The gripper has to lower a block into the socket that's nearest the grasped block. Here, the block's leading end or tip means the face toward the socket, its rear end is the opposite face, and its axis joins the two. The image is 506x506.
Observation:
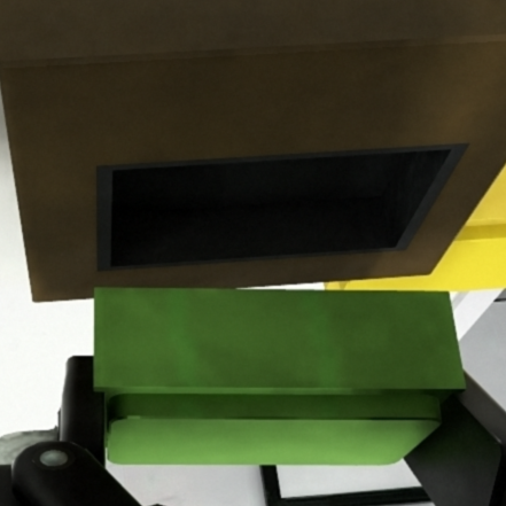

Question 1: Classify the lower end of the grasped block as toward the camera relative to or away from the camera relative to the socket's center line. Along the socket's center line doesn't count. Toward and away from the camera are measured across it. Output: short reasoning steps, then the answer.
Leading end at (256, 329), socket at (267, 212)
Gap along the axis ≈ 25.3 mm
Pushed straight in, it lands at (237, 223)
Its miss has a component of 3.4 px away from the camera
Scale that way ≈ 2.77 px/mm
Offset = 3.4 / 2.77 = 1.2 mm
=> Away

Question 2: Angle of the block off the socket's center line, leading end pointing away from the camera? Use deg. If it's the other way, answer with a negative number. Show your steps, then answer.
If it were straight, the block would be seen about 63° from end-on
It's seen about 63° from end-on
Its rear end leans 63 - 63 = 0°
=> 0

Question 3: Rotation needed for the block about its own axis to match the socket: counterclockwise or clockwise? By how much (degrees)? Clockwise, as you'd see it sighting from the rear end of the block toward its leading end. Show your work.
Across its leading end, its midline runs from (93, 328) to (416, 330)
Matched to the socket, that would run from (93, 329) to (417, 330)
So it's rolled about 1° clockwise
=> Counterclockwise, 1°

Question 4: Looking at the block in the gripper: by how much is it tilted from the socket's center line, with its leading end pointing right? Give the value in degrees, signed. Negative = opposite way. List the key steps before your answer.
Leading end at (256, 329)
20 mm back along its center line: (263, 424)
If it were straight, that would be at (273, 423)
The difference has a component of 9.6 px left
At about 5.4 px/mm, that's 9.6 / 5.4 = 1.8 mm
Its rear end leans asin(1.8 / 20) = 5° that way, so its leading end points right
=> 5

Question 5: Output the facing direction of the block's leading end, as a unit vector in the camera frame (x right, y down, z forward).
[-0.01, -0.93, 0.37]

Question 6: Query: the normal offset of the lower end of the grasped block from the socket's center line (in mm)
6.7 mm
